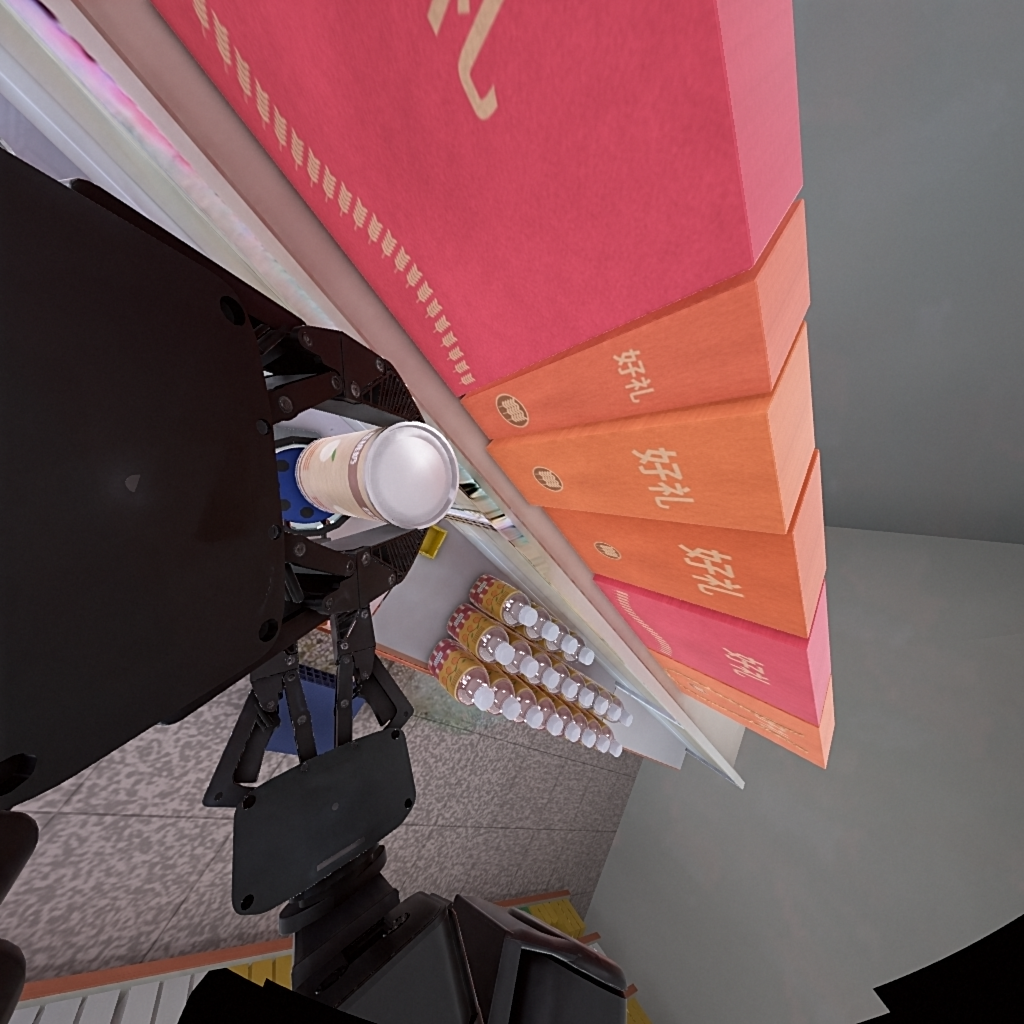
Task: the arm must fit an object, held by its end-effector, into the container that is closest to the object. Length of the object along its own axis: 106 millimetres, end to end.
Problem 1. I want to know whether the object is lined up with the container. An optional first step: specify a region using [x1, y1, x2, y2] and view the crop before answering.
[190, 340, 430, 580]
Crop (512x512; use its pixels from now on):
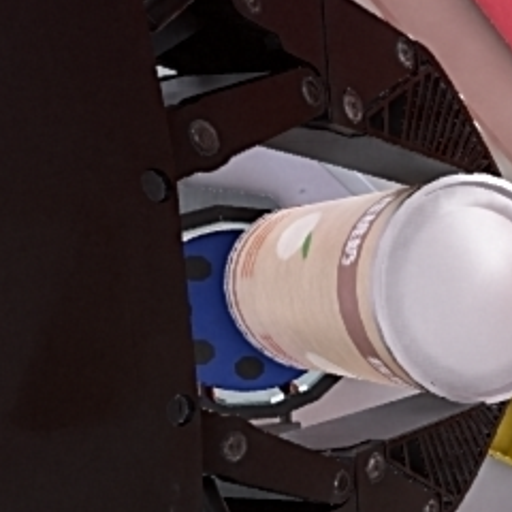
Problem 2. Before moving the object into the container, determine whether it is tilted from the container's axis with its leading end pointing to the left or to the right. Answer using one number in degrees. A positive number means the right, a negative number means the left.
-14
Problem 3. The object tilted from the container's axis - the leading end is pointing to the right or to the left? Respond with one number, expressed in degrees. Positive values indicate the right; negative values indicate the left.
-14
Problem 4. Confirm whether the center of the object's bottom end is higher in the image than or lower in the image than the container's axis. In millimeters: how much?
9.4 mm higher
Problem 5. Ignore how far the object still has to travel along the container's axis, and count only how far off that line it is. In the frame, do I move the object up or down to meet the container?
down
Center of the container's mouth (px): (247, 315)
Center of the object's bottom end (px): (321, 288)
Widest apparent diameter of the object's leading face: 178 px
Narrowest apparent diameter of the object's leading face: 162 px
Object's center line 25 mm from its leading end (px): (351, 289)
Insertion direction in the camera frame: [-0.61, -0.10, 0.79]
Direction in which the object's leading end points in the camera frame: [-0.78, -0.08, 0.62]
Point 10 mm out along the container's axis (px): (249, 315)
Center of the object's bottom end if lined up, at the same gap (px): (249, 315)
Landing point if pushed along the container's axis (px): (317, 288)
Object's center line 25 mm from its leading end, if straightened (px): (333, 288)
